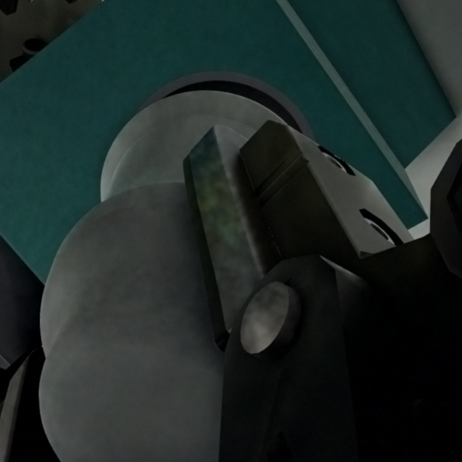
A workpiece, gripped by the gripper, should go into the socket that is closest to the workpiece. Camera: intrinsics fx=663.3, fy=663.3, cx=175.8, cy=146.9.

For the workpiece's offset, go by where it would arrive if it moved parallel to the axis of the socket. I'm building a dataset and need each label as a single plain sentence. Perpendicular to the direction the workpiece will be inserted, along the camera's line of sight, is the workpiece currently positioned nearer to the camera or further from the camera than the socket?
It is positioned nearer to the camera.

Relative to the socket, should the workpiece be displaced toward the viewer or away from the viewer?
Away from the viewer

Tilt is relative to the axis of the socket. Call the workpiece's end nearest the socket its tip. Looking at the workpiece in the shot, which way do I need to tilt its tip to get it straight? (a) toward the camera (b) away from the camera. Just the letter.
a

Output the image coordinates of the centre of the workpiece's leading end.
(207, 194)

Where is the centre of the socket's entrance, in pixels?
(218, 167)

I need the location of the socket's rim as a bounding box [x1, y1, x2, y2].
[130, 81, 309, 246]

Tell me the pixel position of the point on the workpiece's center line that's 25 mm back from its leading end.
(195, 247)

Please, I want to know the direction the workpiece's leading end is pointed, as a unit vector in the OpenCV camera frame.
[0.13, -0.30, 0.95]

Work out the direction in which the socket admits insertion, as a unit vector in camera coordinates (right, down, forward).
[0.14, -0.35, 0.93]

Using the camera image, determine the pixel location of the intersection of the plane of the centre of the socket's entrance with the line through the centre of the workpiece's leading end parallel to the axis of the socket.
(219, 143)

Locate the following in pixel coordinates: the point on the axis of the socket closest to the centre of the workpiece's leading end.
(207, 222)

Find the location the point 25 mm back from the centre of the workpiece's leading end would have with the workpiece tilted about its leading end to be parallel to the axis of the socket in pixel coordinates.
(194, 253)

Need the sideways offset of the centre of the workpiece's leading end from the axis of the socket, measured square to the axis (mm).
6.5 mm
